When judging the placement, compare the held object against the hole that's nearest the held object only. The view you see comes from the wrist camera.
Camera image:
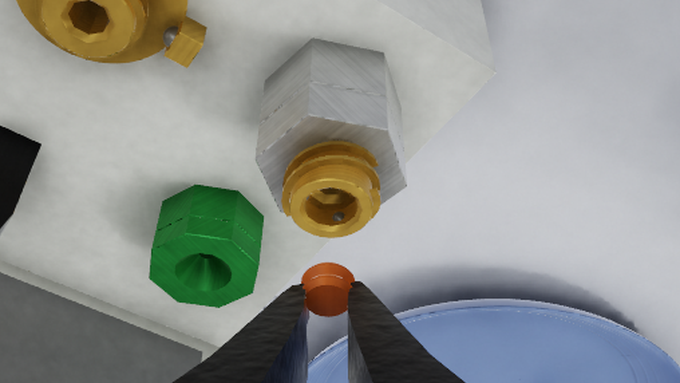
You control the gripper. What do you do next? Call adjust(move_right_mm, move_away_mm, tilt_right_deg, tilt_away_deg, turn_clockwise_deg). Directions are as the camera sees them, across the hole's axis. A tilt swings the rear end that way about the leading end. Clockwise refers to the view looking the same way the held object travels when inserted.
adjust(0.2, -2.0, 0, 4, 0)
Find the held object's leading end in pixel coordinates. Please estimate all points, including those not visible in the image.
[328, 278]
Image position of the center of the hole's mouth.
[330, 209]
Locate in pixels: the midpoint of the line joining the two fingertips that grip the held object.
[327, 297]
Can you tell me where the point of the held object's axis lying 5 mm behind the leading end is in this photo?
[327, 294]
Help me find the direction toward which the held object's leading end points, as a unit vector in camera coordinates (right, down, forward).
[0.03, -0.61, 0.79]
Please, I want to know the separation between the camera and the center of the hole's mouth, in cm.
20.7 cm
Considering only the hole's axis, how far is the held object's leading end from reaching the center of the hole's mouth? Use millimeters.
20 mm
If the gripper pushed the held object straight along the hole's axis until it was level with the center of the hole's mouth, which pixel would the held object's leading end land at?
[329, 215]
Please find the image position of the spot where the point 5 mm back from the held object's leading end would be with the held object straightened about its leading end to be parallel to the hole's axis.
[327, 295]
